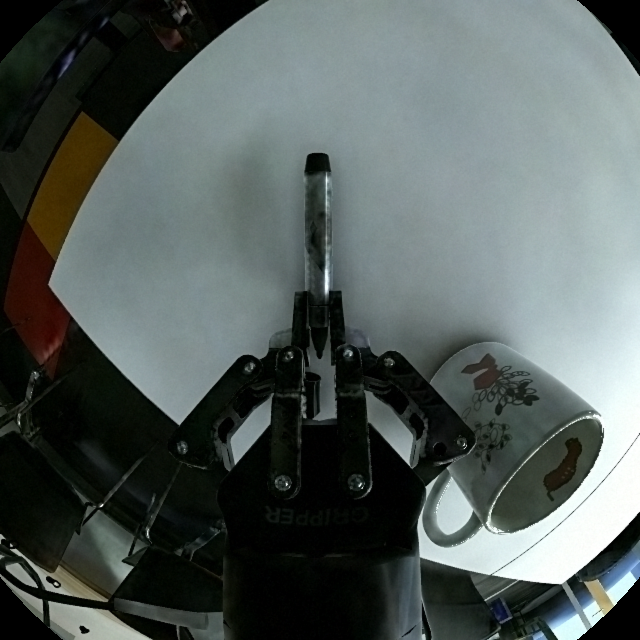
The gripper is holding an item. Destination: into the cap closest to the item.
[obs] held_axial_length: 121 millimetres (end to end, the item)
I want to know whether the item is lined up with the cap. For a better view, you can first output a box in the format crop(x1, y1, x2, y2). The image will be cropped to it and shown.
crop(240, 300, 350, 410)
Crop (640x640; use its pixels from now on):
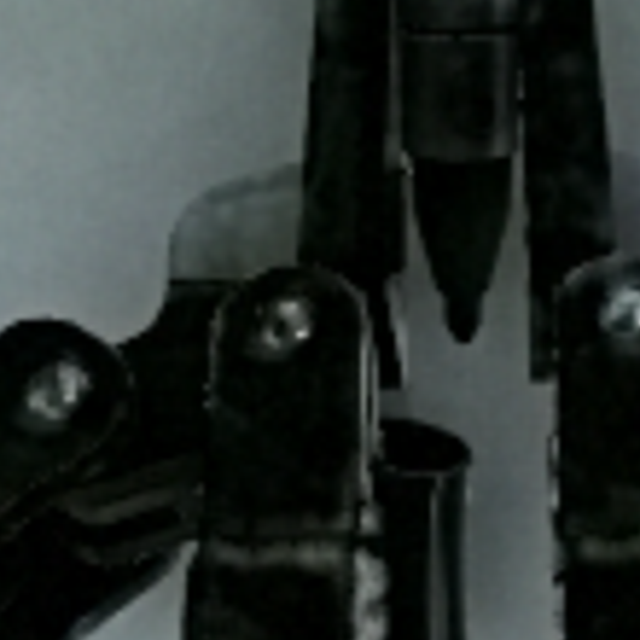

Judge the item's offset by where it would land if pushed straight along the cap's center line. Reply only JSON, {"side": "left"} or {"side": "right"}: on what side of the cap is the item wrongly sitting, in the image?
{"side": "right"}

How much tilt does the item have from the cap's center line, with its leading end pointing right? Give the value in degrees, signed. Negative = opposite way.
11

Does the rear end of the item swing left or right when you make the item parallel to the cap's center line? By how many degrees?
11° right

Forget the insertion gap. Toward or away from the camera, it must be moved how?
Away from the camera

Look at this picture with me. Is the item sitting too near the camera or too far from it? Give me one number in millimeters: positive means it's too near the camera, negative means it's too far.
+4.2 mm

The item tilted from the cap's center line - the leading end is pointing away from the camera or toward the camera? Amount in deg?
7° away
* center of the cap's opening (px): [404, 445]
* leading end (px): [463, 344]
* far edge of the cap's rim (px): [410, 421]
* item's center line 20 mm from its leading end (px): [461, 169]
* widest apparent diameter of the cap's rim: 121 px
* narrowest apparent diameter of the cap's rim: 49 px
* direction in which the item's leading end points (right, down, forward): [0.01, 0.95, 0.32]
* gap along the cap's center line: 14.8 mm
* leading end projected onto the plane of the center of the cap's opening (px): [438, 467]
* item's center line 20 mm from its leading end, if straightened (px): [499, 166]
